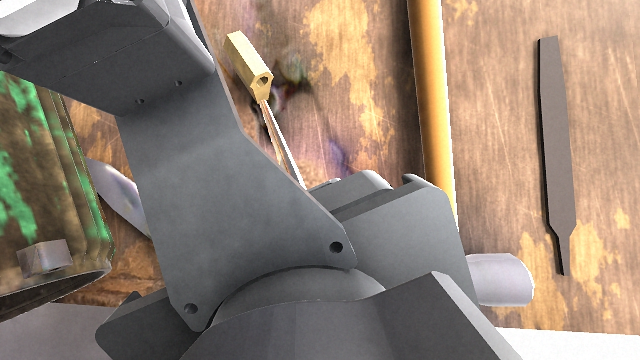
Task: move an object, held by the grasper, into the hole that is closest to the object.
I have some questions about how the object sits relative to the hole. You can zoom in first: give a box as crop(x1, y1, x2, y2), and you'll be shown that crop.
crop(210, 50, 310, 150)
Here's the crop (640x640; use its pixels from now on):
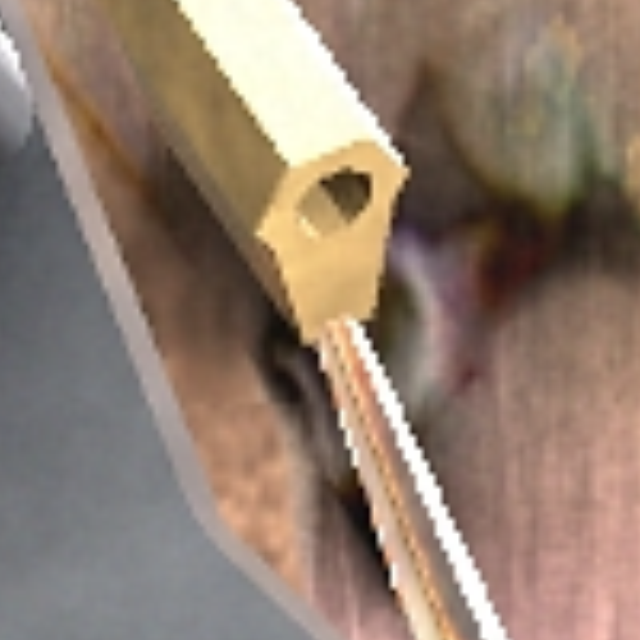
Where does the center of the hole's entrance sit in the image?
(333, 203)
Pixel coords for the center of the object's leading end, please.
(338, 333)
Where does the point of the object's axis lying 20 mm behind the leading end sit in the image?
(389, 465)
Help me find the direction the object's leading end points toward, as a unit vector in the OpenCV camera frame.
[-0.38, -0.89, 0.26]
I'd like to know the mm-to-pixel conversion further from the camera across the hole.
4.8
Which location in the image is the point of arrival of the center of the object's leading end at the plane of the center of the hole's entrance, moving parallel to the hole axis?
(268, 229)
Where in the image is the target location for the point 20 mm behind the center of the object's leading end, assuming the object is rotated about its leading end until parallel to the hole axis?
(423, 459)
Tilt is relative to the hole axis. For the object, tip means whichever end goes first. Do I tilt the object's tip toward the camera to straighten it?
Yes.
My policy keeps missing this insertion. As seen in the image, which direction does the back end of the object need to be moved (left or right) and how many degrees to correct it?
Right, 11 degrees
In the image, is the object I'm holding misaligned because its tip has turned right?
Yes
